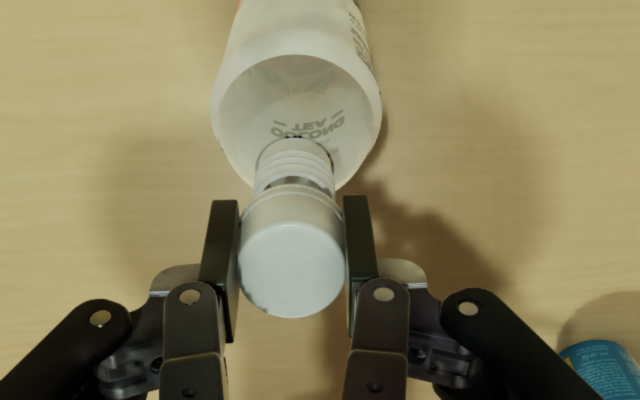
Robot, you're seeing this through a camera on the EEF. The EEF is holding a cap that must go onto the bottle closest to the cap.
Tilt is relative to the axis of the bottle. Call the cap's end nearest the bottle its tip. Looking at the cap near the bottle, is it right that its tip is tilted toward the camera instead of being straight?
No

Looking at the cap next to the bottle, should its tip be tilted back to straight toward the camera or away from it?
Its tip should be tilted back toward the camera.

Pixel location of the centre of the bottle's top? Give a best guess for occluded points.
(293, 204)

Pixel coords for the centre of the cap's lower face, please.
(292, 234)

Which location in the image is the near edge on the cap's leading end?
(294, 182)

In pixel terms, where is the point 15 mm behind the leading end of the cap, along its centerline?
(291, 258)

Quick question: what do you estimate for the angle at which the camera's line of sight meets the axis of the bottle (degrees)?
34.6

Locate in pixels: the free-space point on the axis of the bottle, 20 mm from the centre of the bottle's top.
(292, 244)

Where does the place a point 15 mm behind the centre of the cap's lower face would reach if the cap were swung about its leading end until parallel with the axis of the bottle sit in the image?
(291, 267)

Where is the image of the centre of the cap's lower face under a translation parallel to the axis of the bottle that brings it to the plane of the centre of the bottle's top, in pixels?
(293, 205)

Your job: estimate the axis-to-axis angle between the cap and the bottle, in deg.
11.4
